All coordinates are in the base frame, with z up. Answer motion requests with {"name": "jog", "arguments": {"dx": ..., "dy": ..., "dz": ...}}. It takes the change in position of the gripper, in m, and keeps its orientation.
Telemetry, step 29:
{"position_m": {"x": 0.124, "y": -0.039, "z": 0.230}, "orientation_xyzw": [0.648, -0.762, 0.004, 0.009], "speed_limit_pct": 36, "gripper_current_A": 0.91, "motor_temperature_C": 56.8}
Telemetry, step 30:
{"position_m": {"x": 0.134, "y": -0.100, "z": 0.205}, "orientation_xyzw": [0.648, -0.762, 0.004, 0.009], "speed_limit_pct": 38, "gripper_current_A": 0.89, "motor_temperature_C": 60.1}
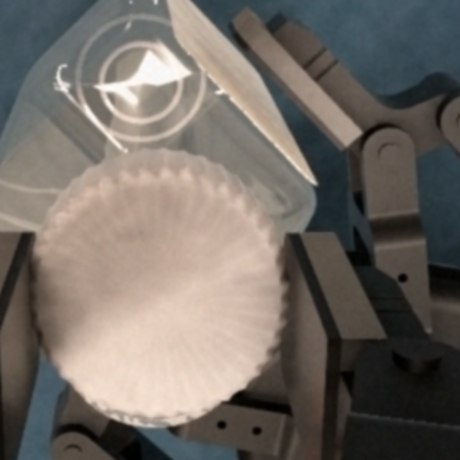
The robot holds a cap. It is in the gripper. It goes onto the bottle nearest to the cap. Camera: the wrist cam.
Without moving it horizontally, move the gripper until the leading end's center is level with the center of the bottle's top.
{"name": "jog", "arguments": {"dx": 0.000, "dy": 0.000, "dz": -0.010}}
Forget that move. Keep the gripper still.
{"name": "jog", "arguments": {"dx": 0.000, "dy": 0.000, "dz": 0.000}}
